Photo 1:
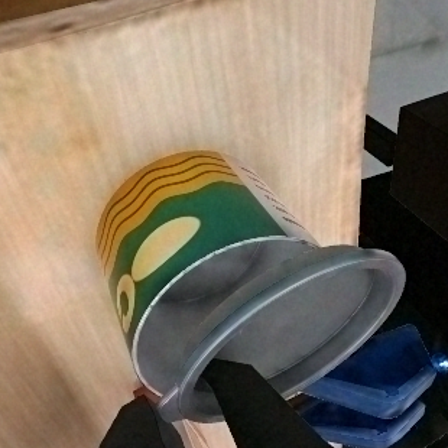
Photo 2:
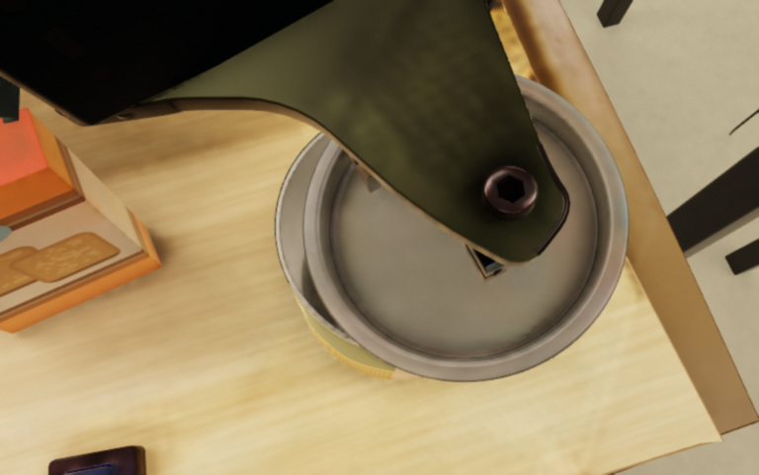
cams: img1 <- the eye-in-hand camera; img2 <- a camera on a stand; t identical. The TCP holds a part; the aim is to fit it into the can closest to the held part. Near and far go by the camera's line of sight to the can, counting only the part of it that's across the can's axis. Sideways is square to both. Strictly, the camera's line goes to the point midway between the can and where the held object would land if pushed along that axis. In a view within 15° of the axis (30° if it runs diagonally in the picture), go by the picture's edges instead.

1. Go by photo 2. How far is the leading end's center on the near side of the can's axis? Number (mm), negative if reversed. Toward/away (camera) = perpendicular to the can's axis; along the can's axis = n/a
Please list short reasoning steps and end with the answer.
Photo 2: leading end at (459, 225), can at (410, 220)
Photo 1: leading end at (280, 323), can at (243, 329)
Let g be the gap along the axis, d the offset away from photo 2's camera, and s the offset to the right in photo 2
s ≈ 11.1 mm
In photo 2 it looks 0.9 mm out along the axis: 0.37 g + 0.92 d - 0.1 s = 0.9
In photo 1 it looks 3.5 mm out along the axis: 0.79 g - 0.46 d - 0.41 s = 3.5
Solving: g = 9.3 mm, d = -1.6 mm
So: +1.6
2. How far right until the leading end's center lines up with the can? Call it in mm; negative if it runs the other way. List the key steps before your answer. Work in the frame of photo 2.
Leading end at (459, 225), can at (410, 220)
Gap along the axis ≈ 9.3 mm
Pushed straight in, it lands at (453, 239)
Its miss has a component of 47.2 px right
Scale that way ≈ 4.25 px/mm
Offset = 47.2 / 4.25 = 11.1 mm
So: -11.1
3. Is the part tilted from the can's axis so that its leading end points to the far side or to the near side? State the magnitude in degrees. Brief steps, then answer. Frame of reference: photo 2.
Leading end at (459, 225)
10 mm back along its center line: (458, 214)
If it were straight, that would be at (467, 208)
The difference has a component of 8.2 px to the near side
At about 4.51 px/mm, that's 8.2 / 4.51 = 1.8 mm
Its rear end leans asin(1.8 / 10) = 10° that way, so its leading end points to the far side
So: Far side, 10°
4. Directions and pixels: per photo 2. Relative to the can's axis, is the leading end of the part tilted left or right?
Right
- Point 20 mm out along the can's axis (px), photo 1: (274, 382)
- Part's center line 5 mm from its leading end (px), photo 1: (290, 337)
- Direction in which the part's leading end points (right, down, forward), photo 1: [-0.47, -0.72, 0.51]
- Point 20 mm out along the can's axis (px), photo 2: (417, 184)
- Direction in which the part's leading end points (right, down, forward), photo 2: [0.16, 0.20, 0.97]
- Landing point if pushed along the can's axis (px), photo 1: (265, 300)
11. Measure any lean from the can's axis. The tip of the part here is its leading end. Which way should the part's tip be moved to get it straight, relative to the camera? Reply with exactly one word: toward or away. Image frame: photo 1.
away
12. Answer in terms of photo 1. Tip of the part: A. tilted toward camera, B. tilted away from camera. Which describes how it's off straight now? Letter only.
A
